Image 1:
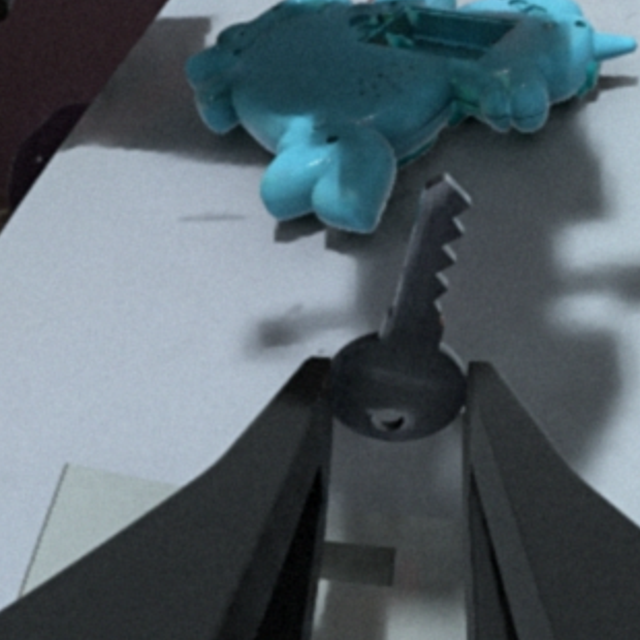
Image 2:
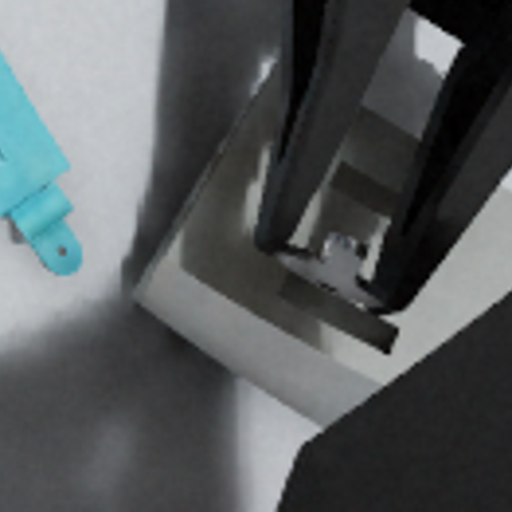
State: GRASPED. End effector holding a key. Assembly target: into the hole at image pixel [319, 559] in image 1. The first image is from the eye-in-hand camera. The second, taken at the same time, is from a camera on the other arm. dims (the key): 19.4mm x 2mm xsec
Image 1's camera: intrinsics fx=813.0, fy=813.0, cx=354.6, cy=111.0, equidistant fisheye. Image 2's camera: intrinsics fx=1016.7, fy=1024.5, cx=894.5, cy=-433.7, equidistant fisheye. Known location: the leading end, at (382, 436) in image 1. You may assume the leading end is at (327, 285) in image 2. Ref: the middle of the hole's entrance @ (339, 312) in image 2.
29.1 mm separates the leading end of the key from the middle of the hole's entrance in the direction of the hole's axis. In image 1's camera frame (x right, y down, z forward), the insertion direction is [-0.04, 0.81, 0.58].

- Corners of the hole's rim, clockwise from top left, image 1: (250, 530), (396, 548), (392, 586), (242, 567)
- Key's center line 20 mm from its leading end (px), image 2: (338, 268)
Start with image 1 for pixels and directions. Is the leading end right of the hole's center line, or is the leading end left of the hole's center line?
Right
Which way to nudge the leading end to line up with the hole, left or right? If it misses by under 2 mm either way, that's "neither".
Left
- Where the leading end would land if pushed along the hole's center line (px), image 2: (290, 326)
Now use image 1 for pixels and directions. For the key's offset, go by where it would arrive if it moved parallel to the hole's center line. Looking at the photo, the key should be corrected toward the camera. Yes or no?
Yes
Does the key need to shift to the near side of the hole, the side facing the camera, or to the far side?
near
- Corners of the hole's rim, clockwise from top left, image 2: (290, 267), (400, 327), (389, 356), (277, 295)
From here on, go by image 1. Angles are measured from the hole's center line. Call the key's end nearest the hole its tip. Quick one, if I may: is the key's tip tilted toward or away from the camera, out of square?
Toward
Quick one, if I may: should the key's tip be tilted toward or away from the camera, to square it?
Away
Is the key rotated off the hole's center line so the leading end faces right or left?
Left
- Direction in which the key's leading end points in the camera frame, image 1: [-0.16, 0.91, 0.37]
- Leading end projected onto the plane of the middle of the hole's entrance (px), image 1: (371, 521)
